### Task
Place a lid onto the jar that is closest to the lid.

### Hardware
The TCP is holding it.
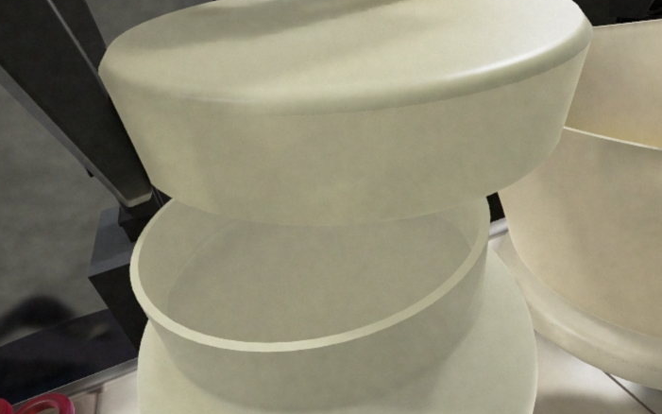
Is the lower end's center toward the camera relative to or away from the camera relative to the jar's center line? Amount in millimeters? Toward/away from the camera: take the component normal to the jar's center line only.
away, 7.1 mm
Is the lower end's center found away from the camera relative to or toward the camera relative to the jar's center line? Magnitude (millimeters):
away, 7.1 mm
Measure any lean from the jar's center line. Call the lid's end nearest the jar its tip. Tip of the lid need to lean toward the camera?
Yes
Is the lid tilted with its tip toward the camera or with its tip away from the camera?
It's tilted 4° with its tip away from the camera.
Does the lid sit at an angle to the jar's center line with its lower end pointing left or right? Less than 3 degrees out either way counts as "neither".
left
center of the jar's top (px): [304, 208]
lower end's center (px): [338, 103]
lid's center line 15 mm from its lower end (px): [333, 18]
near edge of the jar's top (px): [314, 350]
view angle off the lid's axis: 69 degrees
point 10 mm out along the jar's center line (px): [295, 165]
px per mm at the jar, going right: 4.8
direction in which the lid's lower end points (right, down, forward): [0.08, 0.78, 0.62]
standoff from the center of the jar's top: 18.1 mm
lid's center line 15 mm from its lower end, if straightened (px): [327, 18]
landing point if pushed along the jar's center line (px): [349, 183]
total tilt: 5 degrees
